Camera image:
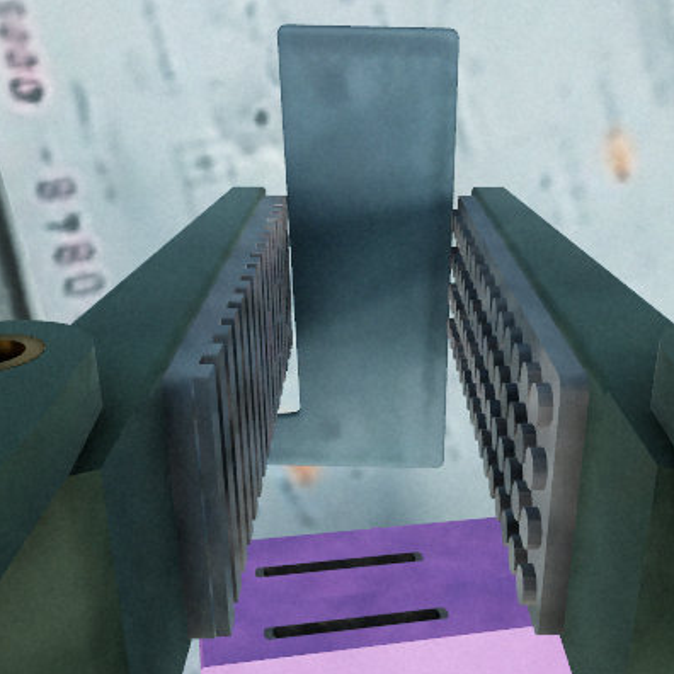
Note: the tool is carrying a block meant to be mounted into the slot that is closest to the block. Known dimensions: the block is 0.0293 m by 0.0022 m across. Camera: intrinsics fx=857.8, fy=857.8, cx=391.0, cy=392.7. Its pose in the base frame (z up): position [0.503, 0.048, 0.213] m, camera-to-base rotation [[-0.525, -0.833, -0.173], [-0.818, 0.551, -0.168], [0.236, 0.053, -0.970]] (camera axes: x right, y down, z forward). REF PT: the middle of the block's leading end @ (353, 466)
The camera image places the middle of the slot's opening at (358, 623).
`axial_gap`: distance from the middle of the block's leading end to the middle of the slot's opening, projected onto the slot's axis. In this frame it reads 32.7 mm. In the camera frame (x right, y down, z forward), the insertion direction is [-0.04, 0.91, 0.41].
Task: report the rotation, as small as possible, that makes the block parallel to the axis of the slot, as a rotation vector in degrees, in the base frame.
[2, 2, -1]
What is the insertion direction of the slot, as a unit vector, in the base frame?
[-0.81, 0.47, -0.36]
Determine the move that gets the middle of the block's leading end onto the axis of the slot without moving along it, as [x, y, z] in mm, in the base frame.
[-0.6, -1.9, -1.1]
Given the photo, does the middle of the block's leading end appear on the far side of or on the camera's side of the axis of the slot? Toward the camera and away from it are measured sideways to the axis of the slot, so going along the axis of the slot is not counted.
camera's side
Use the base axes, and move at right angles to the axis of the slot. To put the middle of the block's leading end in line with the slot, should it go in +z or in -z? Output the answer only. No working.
-z
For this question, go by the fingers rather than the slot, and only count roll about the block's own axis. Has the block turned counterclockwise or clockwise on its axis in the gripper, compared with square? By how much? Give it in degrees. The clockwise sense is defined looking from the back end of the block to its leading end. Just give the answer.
clockwise, 1°
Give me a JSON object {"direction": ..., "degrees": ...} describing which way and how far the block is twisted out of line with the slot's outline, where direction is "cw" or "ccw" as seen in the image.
{"direction": "cw", "degrees": 12}
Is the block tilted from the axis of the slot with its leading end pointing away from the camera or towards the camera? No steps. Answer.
away
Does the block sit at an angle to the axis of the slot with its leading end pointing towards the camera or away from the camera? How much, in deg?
away, 3°
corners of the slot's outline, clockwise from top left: (272, 627), (437, 608), (441, 618), (273, 638)
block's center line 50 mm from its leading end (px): (362, 147)
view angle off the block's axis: 58°
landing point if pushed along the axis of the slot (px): (348, 628)
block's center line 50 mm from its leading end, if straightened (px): (362, 144)
